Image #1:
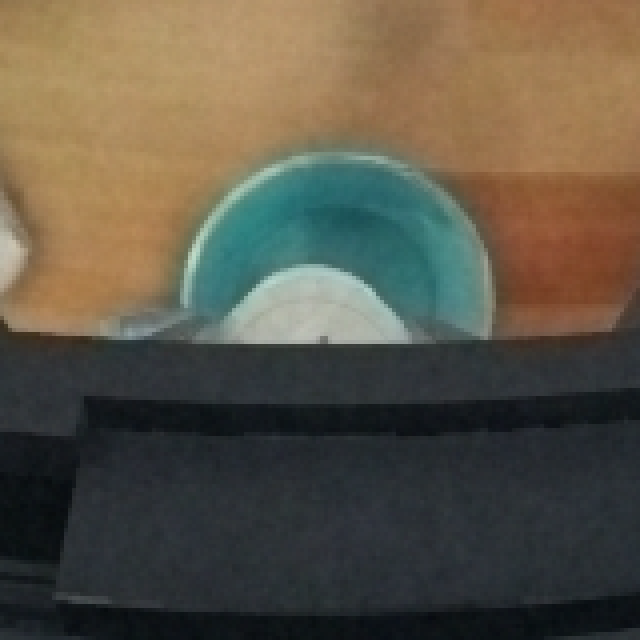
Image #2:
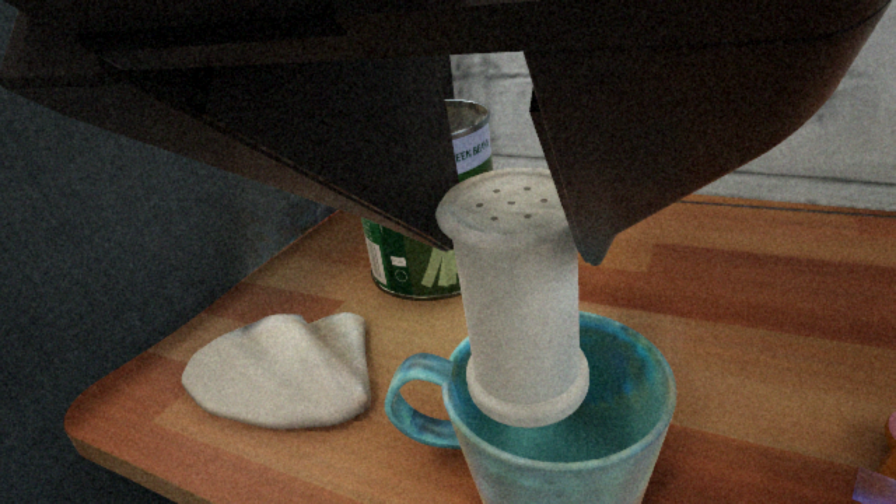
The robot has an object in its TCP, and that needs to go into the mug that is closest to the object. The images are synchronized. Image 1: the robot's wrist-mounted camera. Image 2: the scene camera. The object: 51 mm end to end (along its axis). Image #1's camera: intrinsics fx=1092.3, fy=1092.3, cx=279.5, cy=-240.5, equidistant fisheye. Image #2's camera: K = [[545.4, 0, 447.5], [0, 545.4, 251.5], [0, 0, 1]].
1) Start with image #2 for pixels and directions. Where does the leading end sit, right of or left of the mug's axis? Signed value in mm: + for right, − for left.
-6.8
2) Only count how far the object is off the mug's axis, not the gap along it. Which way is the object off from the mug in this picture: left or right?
left
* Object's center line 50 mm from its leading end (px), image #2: (511, 204)
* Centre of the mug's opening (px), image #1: (338, 300)
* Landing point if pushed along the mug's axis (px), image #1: (312, 341)
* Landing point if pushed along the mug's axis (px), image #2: (528, 391)
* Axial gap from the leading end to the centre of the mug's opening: 3.8 mm
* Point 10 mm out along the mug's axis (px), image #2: (553, 343)
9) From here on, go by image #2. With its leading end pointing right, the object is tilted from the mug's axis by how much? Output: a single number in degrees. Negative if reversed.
1
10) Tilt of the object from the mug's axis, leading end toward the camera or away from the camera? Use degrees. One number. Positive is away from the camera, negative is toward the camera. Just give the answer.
5
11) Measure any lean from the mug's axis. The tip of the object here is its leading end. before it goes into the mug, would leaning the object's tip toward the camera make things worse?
no
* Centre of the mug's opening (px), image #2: (554, 373)
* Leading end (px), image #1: (311, 342)
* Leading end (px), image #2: (527, 380)
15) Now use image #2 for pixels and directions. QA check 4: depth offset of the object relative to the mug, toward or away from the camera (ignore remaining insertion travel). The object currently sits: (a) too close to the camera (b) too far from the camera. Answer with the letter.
a
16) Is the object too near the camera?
Yes
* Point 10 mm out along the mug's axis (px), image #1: (339, 299)
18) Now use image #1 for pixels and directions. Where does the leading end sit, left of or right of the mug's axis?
Left
